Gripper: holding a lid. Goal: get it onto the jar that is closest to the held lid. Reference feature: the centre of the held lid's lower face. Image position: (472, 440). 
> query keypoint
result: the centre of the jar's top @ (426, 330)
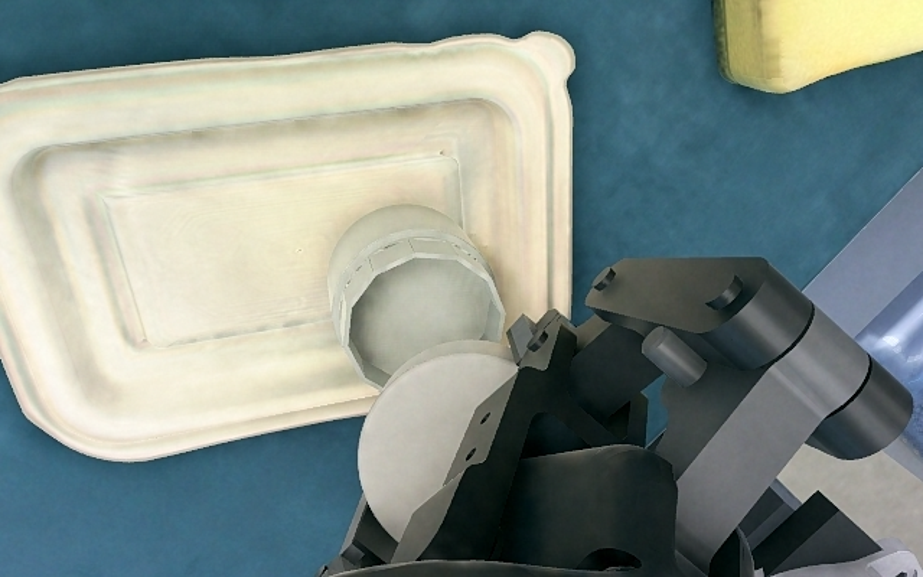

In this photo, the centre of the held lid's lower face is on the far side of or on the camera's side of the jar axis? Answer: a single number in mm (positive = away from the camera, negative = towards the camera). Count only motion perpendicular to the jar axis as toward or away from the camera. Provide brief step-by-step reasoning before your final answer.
Leading end at (472, 440), jar at (426, 330)
Gap along the axis ≈ 29.5 mm
Pushed straight on, it lands at (448, 383)
Its miss has a component of 57.6 px away from the camera
Scale that way ≈ 2.95 px/mm
Offset = 57.6 / 2.95 = 19.5 mm
Answer: 19.5

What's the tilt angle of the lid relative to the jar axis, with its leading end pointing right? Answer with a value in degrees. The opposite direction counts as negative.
10

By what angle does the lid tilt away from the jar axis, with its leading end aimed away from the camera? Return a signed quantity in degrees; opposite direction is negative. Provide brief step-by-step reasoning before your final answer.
Leading end at (472, 440)
10 mm back along its center line: (470, 454)
If it were straight, that would be at (482, 463)
The difference has a component of 10.9 px towards the camera
At about 3.23 px/mm, that's 10.9 / 3.23 = 3.4 mm
Its back end leans asin(3.4 / 10) = 20° that way, so its leading end points away from the camera
Answer: 20

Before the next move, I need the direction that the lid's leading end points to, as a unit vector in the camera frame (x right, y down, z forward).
[0.06, -0.13, 0.99]

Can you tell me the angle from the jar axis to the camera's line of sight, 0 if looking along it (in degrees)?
28

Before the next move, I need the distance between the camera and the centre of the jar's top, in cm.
19.4 cm

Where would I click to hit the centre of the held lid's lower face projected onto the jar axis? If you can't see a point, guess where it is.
(447, 382)
